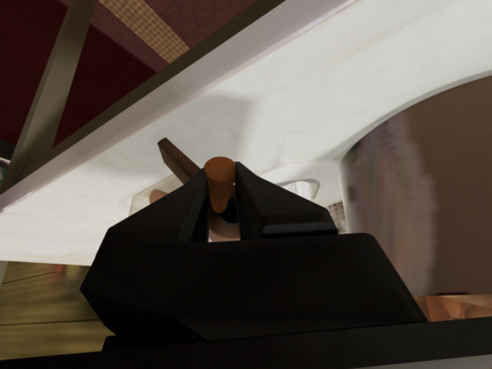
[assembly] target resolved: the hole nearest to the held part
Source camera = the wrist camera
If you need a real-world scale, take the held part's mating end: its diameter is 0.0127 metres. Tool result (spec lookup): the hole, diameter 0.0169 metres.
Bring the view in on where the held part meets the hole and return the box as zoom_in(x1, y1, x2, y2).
zoom_in(160, 150, 260, 250)
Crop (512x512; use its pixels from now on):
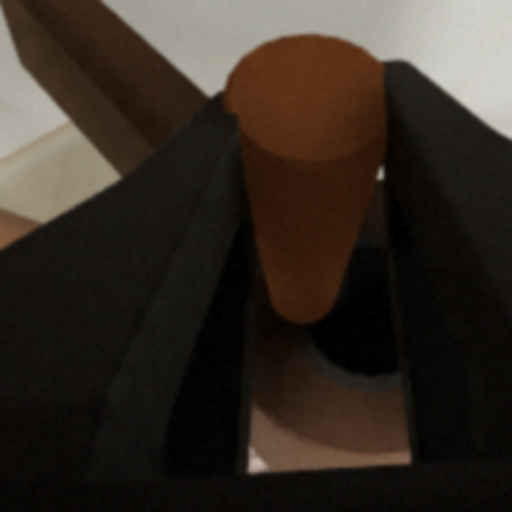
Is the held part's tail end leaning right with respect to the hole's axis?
No
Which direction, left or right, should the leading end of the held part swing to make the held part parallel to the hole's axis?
Left
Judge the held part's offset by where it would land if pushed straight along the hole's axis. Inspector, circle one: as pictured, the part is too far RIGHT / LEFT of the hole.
Left
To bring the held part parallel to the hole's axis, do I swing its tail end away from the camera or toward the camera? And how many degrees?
Toward, 10°
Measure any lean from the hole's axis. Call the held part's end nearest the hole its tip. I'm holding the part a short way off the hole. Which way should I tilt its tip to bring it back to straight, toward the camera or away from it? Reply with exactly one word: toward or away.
away
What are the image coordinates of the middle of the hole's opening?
(372, 309)
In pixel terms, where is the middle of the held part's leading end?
(302, 301)
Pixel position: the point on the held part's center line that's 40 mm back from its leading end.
(311, 95)
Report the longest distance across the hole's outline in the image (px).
136 px
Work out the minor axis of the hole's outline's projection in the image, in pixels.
128 px
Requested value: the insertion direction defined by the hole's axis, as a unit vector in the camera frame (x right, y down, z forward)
[-0.12, 0.43, 0.90]
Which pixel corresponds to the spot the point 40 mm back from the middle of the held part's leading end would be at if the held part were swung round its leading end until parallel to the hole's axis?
(312, 158)
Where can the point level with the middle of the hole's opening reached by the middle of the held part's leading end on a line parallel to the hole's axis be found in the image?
(302, 304)
